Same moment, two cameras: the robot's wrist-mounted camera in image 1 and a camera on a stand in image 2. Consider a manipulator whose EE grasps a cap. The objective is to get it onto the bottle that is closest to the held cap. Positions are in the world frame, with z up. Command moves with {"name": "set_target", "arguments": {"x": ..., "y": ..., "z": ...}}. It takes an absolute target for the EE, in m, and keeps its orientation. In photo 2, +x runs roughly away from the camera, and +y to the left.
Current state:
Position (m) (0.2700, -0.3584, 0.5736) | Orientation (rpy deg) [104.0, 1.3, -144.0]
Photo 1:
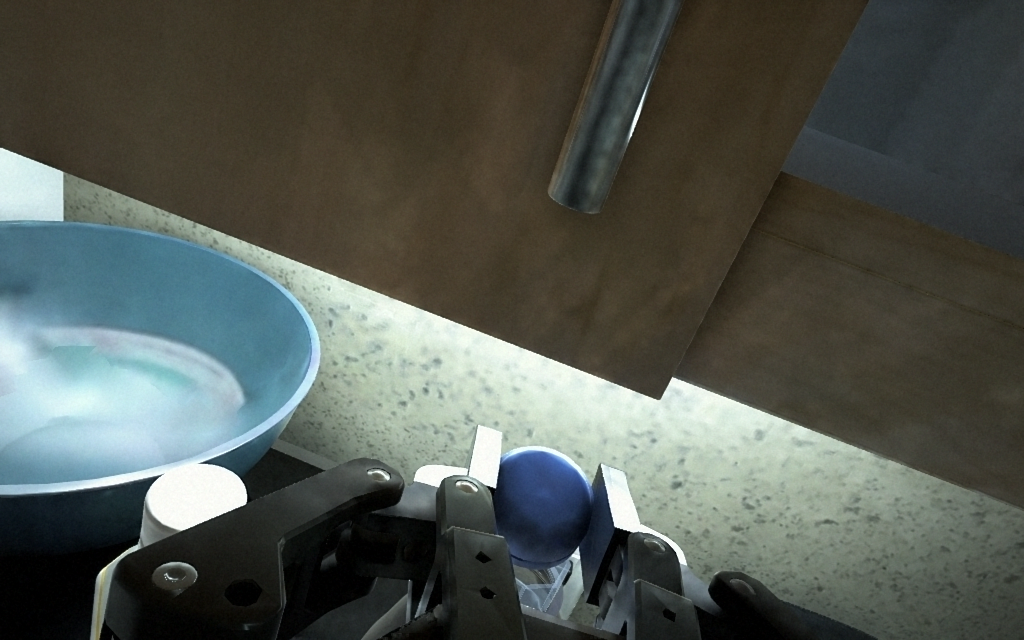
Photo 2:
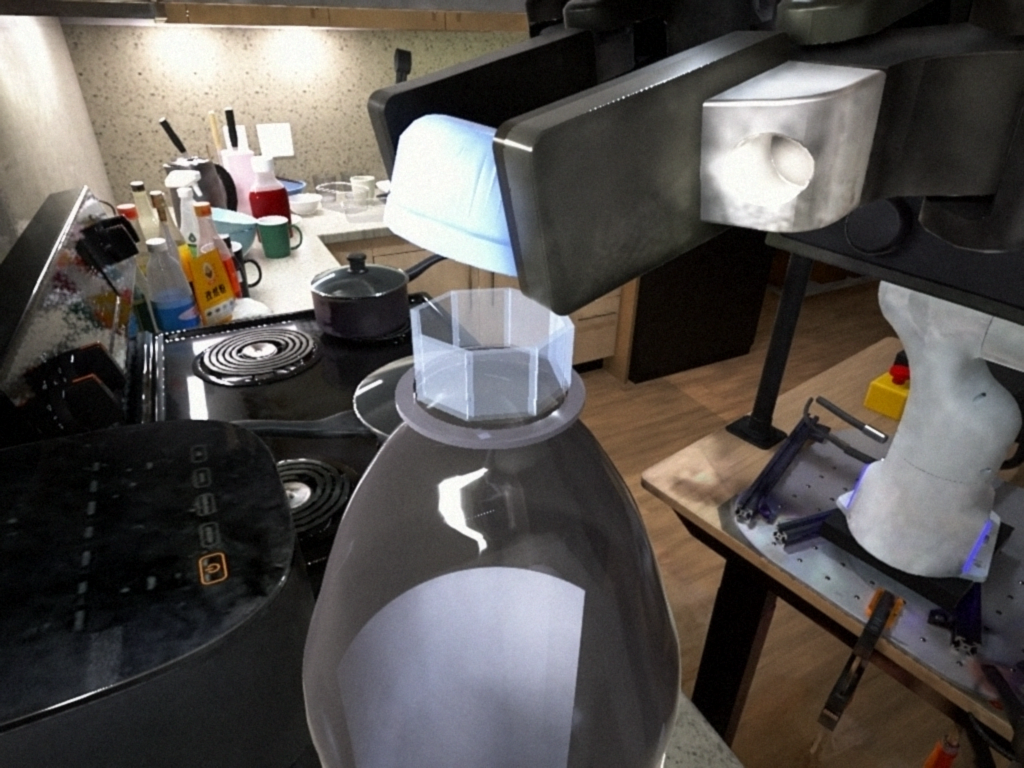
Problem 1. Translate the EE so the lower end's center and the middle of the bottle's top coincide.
{"name": "set_target", "arguments": {"x": 0.2734, "y": -0.3571, "z": 0.5611}}
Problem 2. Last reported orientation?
[104.0, 1.3, -144.0]
